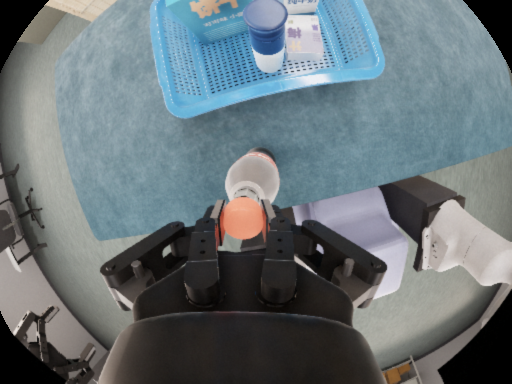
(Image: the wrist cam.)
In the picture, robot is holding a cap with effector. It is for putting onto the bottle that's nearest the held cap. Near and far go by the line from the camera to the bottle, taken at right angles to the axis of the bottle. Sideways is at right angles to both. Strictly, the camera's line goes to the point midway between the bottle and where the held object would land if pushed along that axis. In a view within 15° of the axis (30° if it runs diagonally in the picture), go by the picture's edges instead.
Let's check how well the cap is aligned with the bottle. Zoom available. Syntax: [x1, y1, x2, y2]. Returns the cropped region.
[200, 150, 300, 250]
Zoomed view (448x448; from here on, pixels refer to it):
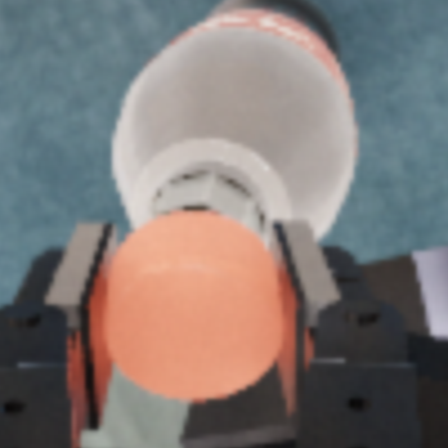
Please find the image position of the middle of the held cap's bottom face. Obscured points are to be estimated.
(193, 278)
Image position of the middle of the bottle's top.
(194, 257)
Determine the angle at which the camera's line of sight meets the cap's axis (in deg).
36
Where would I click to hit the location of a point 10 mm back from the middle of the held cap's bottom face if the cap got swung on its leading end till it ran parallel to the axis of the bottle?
(183, 302)
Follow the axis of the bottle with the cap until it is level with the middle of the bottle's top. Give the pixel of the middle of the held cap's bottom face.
(197, 266)
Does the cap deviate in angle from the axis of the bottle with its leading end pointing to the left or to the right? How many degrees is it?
12° left
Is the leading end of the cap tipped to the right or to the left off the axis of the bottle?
Left
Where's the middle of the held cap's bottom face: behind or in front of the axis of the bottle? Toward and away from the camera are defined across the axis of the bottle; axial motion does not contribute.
Behind
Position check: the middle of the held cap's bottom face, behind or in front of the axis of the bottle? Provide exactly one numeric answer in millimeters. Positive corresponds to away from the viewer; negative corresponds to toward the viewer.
2
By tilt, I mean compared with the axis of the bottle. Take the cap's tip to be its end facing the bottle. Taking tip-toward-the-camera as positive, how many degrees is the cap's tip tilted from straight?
8 degrees
